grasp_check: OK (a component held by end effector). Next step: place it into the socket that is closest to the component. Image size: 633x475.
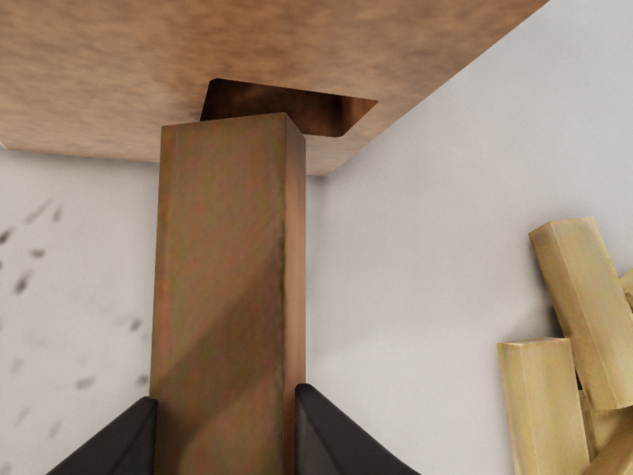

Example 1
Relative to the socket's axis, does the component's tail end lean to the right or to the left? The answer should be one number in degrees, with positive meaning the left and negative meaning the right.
0

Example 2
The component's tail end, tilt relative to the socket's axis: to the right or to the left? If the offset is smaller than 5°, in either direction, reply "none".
none

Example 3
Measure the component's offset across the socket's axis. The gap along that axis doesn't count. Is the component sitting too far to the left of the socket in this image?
Yes

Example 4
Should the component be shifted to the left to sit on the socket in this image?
No

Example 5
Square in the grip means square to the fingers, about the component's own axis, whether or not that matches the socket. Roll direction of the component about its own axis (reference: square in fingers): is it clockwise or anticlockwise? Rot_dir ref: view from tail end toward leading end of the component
anticlockwise

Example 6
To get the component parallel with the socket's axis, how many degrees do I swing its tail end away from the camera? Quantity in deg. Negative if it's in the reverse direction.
0

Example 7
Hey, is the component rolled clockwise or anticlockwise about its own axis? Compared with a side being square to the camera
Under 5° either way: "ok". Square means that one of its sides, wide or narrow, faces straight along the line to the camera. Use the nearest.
anticlockwise

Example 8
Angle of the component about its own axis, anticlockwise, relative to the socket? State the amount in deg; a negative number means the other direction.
+32

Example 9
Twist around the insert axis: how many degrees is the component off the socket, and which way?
32°, counterclockwise
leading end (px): [236, 131]
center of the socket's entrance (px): [285, 112]
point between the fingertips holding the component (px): [226, 422]
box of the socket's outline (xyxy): [198, 77, 380, 138]
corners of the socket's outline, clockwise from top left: [210, 77], [380, 100], [340, 138], [198, 122]
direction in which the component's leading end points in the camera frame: [-0.01, -0.99, 0.16]
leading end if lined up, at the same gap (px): [285, 133]
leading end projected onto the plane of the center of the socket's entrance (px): [236, 110]
